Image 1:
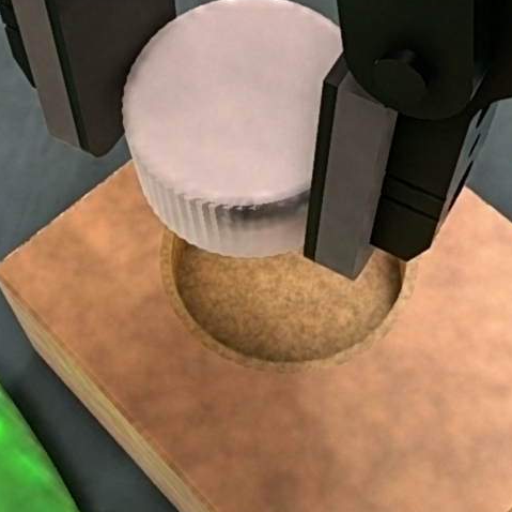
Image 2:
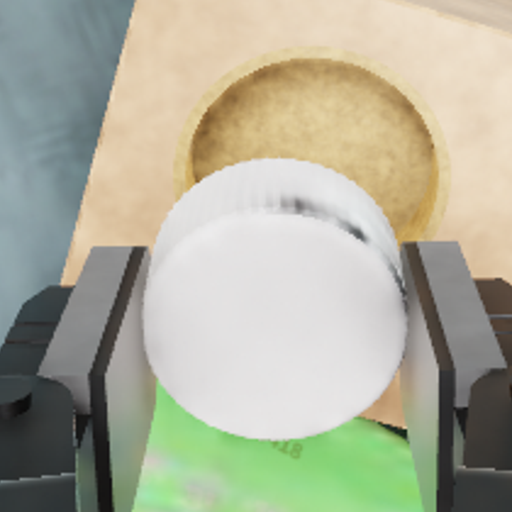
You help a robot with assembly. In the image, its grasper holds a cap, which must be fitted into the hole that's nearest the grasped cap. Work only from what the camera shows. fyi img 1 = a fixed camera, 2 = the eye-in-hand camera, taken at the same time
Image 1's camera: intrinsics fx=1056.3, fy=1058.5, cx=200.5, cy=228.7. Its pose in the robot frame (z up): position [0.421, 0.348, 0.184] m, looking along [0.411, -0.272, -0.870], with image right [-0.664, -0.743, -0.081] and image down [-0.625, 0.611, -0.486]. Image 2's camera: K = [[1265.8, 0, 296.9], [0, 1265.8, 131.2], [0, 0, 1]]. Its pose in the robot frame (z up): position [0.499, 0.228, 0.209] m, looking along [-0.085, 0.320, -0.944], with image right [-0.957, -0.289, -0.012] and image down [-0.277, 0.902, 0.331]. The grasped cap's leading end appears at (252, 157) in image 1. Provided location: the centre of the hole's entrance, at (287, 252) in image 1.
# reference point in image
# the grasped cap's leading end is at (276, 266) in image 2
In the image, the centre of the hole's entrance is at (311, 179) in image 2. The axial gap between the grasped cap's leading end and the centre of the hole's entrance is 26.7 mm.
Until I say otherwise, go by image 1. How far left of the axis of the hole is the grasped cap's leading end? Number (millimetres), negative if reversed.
4.6
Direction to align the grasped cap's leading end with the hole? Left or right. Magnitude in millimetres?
right, 4.6 mm
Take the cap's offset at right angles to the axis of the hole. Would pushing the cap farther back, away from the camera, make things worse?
Yes
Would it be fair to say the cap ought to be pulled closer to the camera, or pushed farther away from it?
pulled
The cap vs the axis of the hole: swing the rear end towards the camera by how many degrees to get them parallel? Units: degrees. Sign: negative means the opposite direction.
-3
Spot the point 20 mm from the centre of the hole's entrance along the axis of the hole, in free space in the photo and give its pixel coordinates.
(286, 187)
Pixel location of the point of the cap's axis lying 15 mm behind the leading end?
(246, 98)
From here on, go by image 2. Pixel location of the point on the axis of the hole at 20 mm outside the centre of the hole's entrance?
(311, 235)
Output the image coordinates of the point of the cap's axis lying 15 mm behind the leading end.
(275, 328)
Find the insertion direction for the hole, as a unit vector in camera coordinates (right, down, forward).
[0.01, -0.33, 0.94]
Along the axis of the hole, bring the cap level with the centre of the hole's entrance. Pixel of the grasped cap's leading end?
(281, 189)
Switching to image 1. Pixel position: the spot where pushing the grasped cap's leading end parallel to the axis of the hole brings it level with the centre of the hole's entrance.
(258, 247)
